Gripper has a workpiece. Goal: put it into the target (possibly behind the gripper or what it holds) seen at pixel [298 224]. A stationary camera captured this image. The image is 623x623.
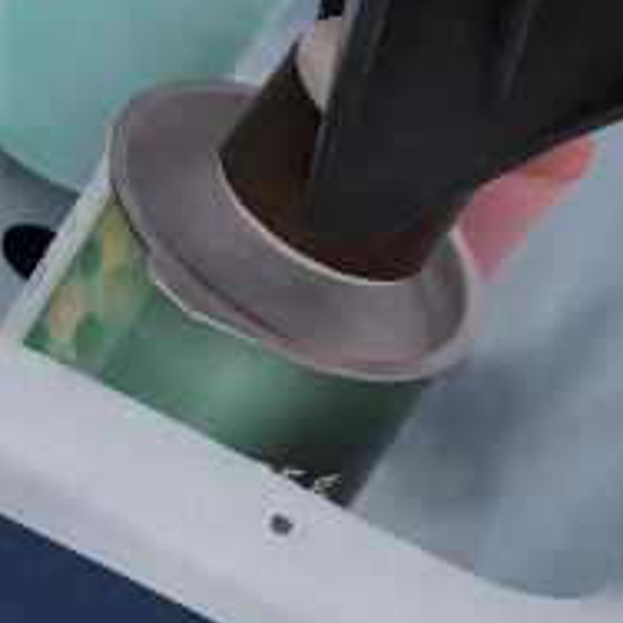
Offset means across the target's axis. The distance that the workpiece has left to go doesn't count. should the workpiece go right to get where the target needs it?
no
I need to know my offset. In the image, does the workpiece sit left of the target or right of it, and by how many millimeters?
Right of it, 1.6 mm
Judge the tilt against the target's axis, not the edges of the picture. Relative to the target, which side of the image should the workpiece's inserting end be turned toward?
Right
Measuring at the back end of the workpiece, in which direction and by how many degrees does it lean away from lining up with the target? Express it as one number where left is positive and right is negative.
-3°
